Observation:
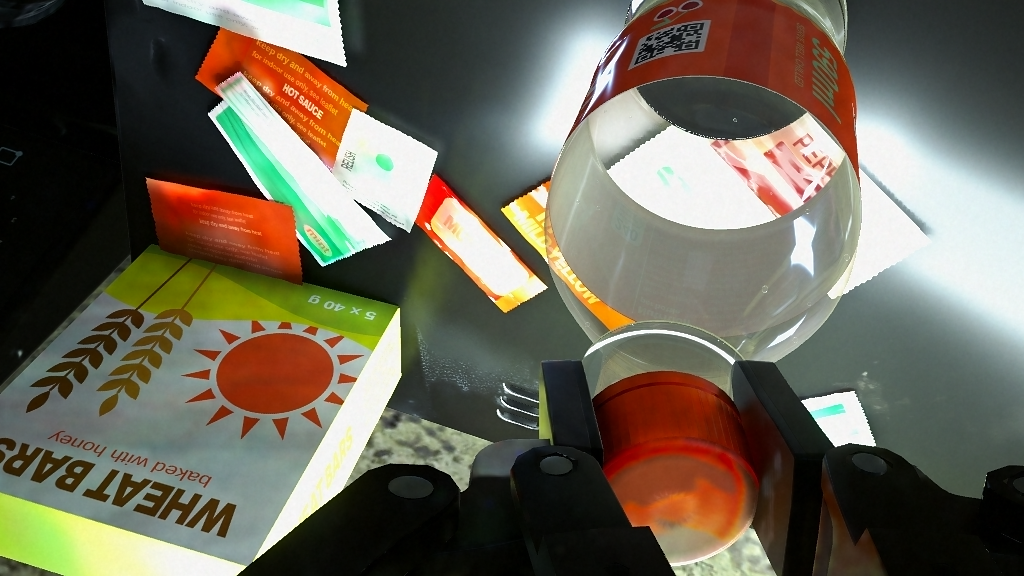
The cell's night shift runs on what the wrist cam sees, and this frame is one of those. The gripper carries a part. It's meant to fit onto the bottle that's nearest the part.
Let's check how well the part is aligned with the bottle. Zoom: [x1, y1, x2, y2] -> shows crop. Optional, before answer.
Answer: [480, 236, 820, 576]
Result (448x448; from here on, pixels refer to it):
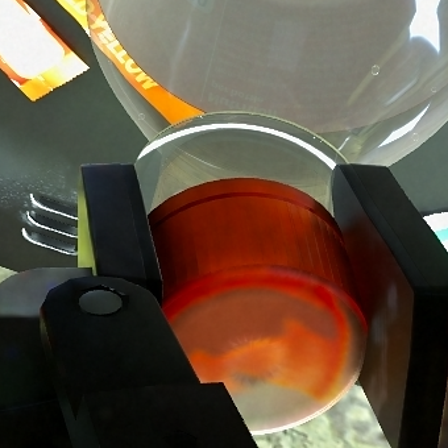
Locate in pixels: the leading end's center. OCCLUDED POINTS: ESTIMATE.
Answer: (234, 266)
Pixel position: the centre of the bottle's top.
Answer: (244, 210)
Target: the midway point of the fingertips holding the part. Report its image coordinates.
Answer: (224, 227)
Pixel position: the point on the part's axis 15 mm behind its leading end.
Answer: (249, 348)
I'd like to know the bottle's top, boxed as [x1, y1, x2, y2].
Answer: [128, 119, 366, 293]
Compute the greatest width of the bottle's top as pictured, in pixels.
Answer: 241 px
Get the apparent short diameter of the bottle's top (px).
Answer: 171 px
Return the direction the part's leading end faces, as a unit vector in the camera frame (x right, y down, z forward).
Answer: [0.01, -0.53, 0.85]
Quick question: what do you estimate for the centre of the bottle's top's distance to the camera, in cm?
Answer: 17.2 cm
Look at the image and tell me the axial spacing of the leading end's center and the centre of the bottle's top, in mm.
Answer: 10.4 mm
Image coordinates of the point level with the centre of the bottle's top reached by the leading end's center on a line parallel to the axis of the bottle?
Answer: (243, 212)
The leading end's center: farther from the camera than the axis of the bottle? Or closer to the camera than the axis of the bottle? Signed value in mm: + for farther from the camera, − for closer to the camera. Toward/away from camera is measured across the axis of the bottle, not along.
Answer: 0.4
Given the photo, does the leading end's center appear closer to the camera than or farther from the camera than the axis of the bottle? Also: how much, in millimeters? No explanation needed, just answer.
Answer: farther, 0.4 mm
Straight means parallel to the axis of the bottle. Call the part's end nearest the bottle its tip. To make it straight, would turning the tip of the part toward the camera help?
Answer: Yes
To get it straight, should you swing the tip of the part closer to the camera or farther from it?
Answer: closer
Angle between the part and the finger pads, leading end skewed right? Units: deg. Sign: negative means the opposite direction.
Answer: 1
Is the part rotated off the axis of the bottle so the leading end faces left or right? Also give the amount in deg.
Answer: left, 14°
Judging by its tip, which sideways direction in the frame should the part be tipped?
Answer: Right
